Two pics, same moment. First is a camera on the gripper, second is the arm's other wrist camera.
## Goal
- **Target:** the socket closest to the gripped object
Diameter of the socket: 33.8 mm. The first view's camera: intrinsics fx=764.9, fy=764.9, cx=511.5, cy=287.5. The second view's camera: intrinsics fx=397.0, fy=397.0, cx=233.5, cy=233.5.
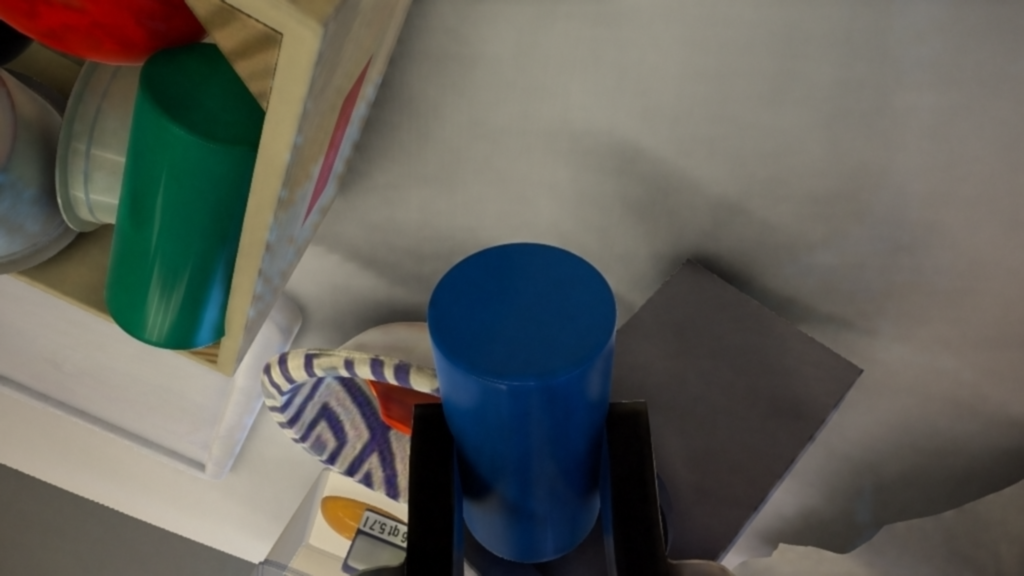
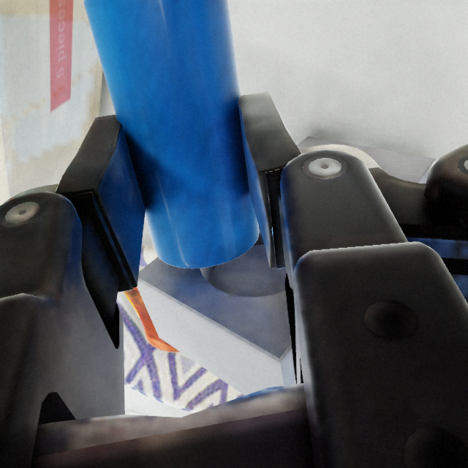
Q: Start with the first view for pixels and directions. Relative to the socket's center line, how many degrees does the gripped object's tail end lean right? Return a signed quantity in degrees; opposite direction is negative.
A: 1
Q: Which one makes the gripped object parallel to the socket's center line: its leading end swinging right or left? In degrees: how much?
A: right, 1 deg
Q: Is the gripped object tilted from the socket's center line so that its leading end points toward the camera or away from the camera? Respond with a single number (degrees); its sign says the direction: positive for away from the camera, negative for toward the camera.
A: -9
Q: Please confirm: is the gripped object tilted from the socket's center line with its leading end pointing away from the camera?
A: no
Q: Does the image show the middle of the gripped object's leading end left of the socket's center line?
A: yes
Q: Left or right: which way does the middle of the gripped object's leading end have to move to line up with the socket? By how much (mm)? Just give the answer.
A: right, 13.3 mm
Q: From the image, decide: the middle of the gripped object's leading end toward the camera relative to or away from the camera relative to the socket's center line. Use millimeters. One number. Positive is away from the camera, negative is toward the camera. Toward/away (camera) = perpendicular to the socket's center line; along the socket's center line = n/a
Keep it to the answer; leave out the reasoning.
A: 1.7
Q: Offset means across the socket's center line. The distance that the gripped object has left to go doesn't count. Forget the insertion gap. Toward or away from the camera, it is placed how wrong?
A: Too far away from the camera
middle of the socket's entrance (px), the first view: [593, 513]
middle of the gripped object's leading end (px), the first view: [530, 496]
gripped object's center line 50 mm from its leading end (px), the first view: [523, 346]
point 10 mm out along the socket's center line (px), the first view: [595, 497]
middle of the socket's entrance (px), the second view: [258, 251]
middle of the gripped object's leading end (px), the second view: [207, 239]
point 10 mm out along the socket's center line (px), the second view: [253, 223]
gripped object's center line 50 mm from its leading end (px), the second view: [165, 41]
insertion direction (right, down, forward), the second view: [0.16, 0.78, 0.61]
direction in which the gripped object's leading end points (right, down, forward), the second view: [0.15, 0.86, 0.48]
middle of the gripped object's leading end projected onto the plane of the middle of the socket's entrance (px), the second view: [211, 254]
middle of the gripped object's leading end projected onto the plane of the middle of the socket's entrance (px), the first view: [531, 505]
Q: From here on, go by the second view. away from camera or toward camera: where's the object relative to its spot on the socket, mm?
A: away from camera, 2.8 mm
